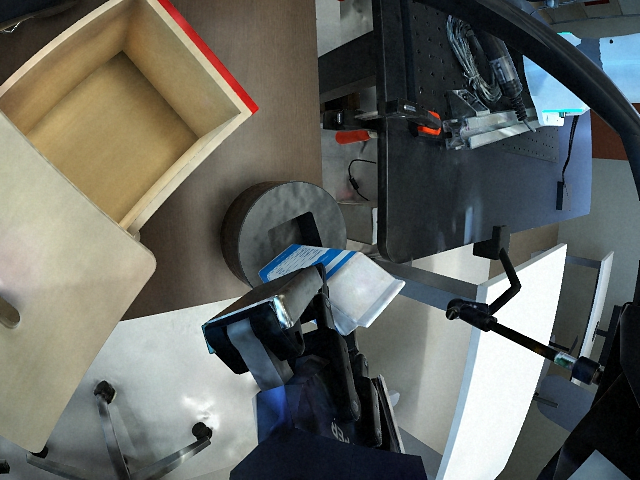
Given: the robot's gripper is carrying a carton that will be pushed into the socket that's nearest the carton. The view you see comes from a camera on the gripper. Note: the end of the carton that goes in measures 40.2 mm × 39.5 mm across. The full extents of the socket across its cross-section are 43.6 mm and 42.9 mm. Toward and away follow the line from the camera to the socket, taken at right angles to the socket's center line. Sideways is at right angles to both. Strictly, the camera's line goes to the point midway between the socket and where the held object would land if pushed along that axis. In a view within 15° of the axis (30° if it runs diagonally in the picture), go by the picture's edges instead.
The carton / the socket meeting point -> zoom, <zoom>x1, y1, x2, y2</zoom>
<zoom>180, 160, 420, 400</zoom>
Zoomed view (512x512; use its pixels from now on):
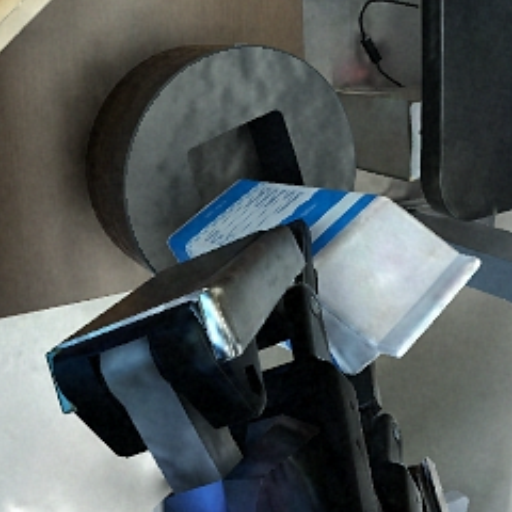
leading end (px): [227, 248]
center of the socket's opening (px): [250, 179]
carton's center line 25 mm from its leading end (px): [265, 258]
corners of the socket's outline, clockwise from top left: [183, 151], [281, 106], [310, 204], [220, 254]
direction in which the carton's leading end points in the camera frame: [-0.60, -0.05, 0.80]
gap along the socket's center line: 4.2 mm
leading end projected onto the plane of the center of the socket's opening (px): [222, 245]
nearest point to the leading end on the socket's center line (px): [256, 181]

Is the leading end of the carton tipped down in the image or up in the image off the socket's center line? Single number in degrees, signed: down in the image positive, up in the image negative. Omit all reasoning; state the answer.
6

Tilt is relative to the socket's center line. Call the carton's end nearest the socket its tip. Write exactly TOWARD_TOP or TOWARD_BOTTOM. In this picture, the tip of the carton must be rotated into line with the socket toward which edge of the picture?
TOWARD_TOP

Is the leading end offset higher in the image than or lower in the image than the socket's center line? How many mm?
27.1 mm lower

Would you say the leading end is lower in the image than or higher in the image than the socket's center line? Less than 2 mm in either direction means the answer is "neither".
lower

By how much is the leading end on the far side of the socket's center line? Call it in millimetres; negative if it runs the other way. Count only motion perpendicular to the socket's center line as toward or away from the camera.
-0.2

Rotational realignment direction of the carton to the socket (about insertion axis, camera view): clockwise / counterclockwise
clockwise

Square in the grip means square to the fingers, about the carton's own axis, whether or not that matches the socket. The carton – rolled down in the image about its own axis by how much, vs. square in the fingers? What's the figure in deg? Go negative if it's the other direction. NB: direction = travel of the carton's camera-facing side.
-2
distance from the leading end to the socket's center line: 27.1 mm
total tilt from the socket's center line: 6°
